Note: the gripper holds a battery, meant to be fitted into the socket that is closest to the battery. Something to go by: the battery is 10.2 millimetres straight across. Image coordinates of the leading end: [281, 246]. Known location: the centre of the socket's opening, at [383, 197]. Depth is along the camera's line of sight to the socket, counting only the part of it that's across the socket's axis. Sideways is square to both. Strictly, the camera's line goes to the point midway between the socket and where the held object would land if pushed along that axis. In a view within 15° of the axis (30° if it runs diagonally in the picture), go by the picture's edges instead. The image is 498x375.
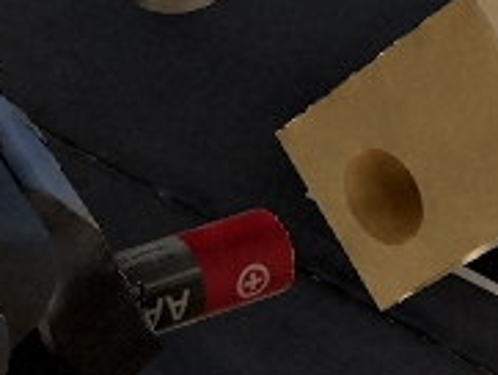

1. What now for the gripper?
Tilt the battery's rear end 8° down in the image and 11° toward the camera, pivoting on its leading end. Then guide it straight in.

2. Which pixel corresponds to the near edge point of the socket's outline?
[414, 180]

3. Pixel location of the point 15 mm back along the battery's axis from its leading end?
[172, 282]

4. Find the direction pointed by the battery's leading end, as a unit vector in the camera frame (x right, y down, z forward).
[0.79, -0.24, 0.56]

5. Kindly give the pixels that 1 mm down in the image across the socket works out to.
8.1

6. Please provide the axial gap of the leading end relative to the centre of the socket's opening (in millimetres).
19 mm

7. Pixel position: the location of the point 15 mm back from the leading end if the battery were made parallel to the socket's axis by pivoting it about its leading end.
[192, 292]

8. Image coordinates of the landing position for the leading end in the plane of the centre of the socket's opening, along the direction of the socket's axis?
[383, 192]
